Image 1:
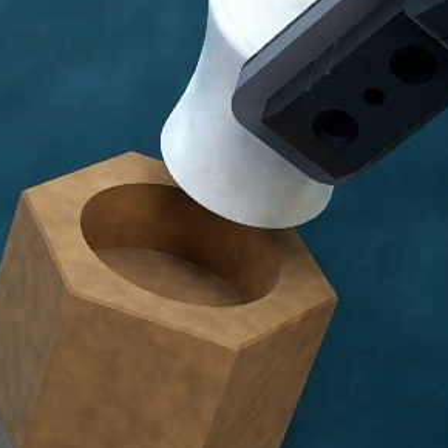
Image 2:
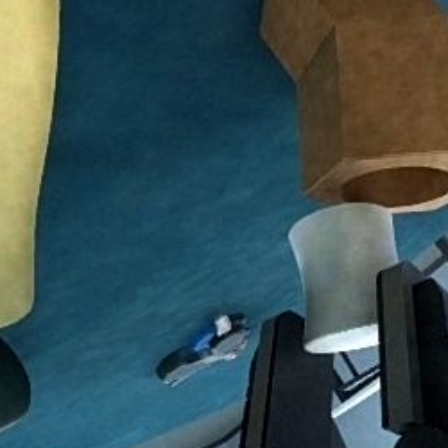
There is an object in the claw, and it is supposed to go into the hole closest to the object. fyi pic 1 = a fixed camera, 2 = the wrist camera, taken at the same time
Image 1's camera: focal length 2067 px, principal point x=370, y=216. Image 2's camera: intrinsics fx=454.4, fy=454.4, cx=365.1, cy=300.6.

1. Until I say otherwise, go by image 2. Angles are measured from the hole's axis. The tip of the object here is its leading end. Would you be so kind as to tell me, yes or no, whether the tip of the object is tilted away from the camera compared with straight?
Yes

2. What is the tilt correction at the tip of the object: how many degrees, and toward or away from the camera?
9° toward the camera

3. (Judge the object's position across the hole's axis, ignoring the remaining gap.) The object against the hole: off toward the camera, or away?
away

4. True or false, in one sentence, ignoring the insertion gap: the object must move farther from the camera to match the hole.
False, it must not move farther from the camera.

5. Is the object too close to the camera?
No.

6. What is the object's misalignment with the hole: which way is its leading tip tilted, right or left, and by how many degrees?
Left, 8 degrees

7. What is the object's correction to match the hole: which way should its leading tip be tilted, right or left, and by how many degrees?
Right, 8 degrees

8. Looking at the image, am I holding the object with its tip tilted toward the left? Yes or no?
Yes

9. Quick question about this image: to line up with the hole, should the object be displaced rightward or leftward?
It should be displaced rightward.

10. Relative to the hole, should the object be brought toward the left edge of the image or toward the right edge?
It should be brought toward the right edge.

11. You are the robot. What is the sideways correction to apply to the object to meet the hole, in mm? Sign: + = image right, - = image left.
+15.9 mm
